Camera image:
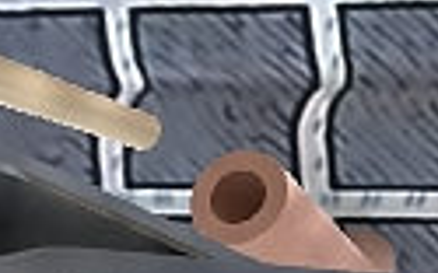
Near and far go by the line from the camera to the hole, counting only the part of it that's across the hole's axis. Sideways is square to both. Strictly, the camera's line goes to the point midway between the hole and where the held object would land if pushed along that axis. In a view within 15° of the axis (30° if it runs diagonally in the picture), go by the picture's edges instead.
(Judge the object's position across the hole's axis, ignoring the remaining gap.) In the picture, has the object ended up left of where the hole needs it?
Yes
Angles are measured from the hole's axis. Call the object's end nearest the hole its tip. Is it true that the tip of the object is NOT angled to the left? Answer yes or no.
yes
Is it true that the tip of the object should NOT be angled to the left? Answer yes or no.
no
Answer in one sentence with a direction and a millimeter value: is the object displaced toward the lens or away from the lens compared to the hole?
It is displaced 7.8 mm away from the lens.
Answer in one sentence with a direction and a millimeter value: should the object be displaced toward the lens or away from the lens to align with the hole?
It should be displaced 7.8 mm toward the lens.
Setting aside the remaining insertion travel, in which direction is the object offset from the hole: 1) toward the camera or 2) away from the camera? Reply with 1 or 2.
2
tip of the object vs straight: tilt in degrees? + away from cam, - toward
+12°
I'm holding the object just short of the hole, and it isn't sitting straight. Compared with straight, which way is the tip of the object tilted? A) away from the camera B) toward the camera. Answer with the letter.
A
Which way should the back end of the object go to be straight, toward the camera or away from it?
Away from the camera, by 12°.
